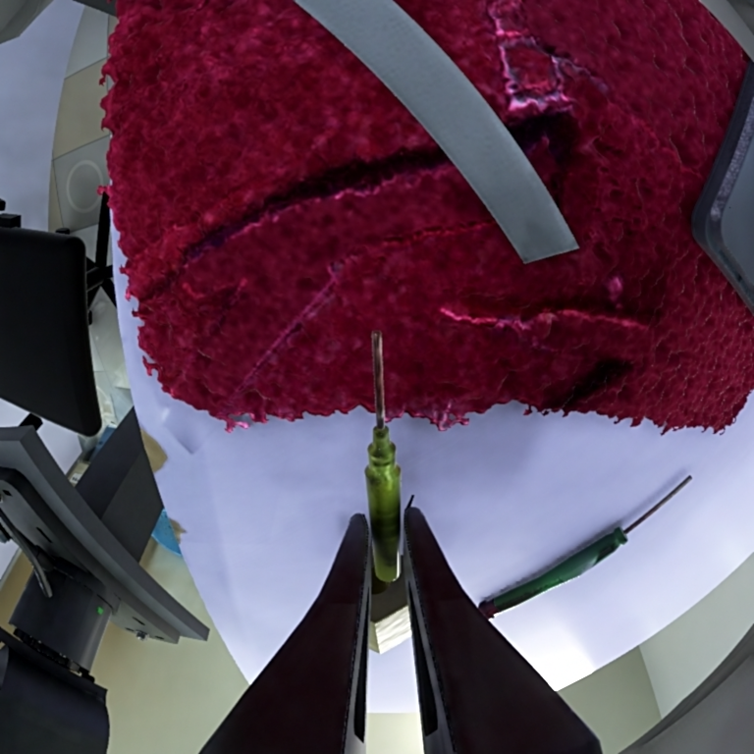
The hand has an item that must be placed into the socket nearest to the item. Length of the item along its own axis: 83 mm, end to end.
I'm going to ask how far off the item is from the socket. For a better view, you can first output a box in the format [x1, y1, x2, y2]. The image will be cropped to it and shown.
[310, 490, 450, 630]
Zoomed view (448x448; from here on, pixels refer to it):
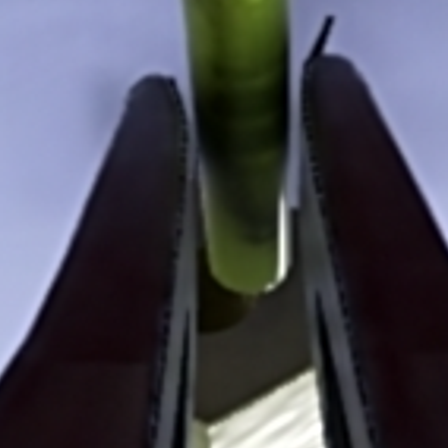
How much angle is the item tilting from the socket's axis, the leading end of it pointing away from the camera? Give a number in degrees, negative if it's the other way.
-3
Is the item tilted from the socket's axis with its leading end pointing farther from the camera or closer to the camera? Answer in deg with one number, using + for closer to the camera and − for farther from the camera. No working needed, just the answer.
3
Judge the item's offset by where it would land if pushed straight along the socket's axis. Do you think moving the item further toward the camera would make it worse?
Yes
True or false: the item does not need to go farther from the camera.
False
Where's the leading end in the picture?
(249, 263)
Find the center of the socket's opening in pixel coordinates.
(204, 290)
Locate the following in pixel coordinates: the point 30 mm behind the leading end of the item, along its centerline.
(240, 82)
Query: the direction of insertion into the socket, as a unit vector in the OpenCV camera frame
[0.05, 0.85, 0.52]
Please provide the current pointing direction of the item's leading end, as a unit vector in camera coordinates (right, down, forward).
[0.05, 0.88, 0.48]
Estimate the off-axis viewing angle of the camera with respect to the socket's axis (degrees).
27°
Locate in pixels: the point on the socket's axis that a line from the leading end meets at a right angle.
(197, 235)
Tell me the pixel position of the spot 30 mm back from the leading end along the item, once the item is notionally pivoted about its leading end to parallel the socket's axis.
(238, 97)
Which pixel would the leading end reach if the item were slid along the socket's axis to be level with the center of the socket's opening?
(253, 316)
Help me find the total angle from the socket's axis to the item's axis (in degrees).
3°
